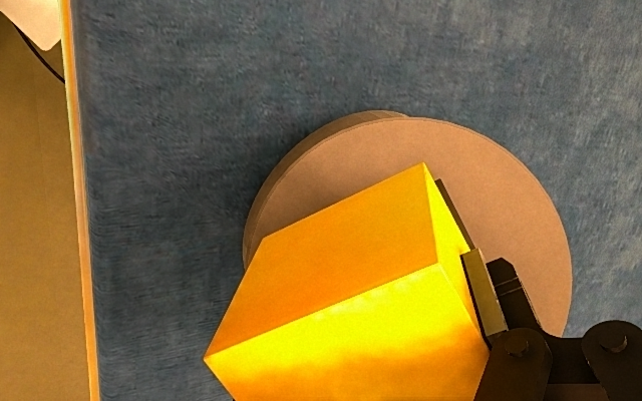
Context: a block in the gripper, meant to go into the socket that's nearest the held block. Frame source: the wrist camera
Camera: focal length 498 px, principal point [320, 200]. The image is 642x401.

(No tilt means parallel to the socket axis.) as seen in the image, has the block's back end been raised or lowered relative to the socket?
it's been lowered.

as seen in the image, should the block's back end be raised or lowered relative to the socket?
it should be raised.

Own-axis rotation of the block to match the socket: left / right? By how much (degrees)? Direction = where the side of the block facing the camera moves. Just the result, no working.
right, 1.5°

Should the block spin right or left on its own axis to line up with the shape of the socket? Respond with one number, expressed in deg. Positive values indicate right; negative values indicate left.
1.5

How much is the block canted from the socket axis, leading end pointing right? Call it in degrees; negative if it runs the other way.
5.1

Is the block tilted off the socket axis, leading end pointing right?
yes

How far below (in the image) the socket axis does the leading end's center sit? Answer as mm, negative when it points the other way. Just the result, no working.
-8.7

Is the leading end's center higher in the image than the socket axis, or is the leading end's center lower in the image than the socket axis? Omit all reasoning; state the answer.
higher

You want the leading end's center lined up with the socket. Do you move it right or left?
right

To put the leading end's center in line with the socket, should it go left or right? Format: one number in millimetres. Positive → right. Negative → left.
13.7

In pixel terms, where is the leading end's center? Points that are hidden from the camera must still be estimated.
[381, 273]

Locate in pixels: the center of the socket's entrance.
[405, 280]

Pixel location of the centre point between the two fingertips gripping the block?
[373, 313]

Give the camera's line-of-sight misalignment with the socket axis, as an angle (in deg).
12.2°

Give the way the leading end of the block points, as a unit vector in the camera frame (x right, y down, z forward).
[0.13, -0.41, 0.90]

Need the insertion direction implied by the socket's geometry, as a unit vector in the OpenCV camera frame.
[0.05, -0.02, 1.00]

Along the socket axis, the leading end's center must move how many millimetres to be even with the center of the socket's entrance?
Unclear when looking along the axis: roughly 18 to 42 mm. A look from the side would help.

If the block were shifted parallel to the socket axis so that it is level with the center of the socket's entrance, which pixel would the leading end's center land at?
[376, 261]

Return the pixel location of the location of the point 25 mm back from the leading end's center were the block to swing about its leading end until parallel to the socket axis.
[386, 285]

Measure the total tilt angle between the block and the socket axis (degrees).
23.5°
